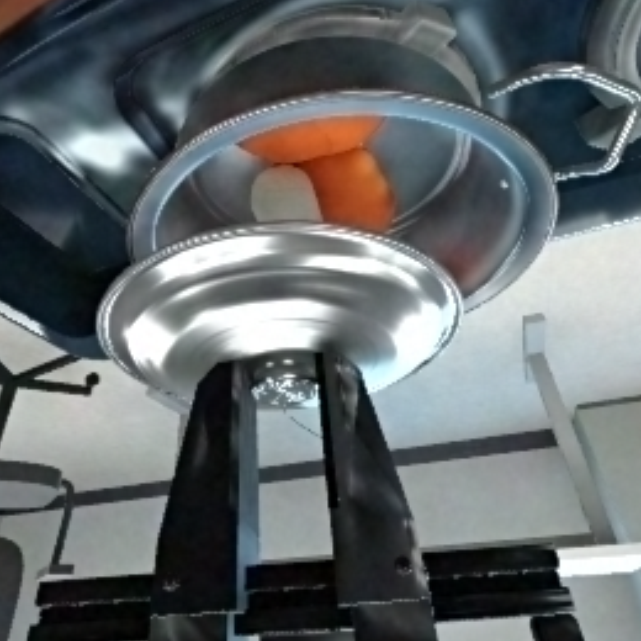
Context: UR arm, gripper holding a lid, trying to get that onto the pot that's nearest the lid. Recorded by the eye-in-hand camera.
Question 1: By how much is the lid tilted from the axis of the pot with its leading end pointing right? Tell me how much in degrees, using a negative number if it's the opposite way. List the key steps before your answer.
Leading end at (281, 330)
10 mm back along its center line: (283, 366)
If it were straight, that would be at (283, 366)
The difference has a component of 0.7 px right
At about 3.89 px/mm, that's 0.7 / 3.89 = 0.2 mm
Its tail end leans asin(0.2 / 10) = 1° that way, so its leading end points left
So: -1

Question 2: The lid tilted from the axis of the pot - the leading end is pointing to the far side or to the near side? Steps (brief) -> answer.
If it were straight, the lid would be seen about 64° from end-on
It's seen about 61° from end-on
Its tail end leans 64 - 61 = 3° to the near side, so its leading end points to the far side
So: far side

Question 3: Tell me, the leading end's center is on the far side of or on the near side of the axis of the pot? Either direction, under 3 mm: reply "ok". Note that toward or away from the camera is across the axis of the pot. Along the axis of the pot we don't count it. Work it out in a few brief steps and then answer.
Leading end at (281, 330), pot at (338, 259)
Gap along the axis ≈ 6.2 mm
Pushed straight on, it lands at (281, 310)
Its miss has a component of 46.0 px to the far side
Scale that way ≈ 2.0 px/mm
Offset = 46.0 / 2.0 = 23.0 mm
So: far side

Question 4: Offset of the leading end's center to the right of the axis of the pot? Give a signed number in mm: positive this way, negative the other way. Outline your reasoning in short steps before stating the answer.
Leading end at (281, 330), pot at (338, 259)
Gap along the axis ≈ 6.2 mm
Pushed straight on, it lands at (281, 310)
Its miss has a component of 60.5 px left
Scale that way ≈ 3.85 px/mm
Offset = 60.5 / 3.85 = 15.7 mm
So: -15.7
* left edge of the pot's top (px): (133, 274)
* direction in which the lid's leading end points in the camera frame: [-0.05, -0.73, 0.68]
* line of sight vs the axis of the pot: 56 deg
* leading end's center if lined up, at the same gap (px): (341, 282)
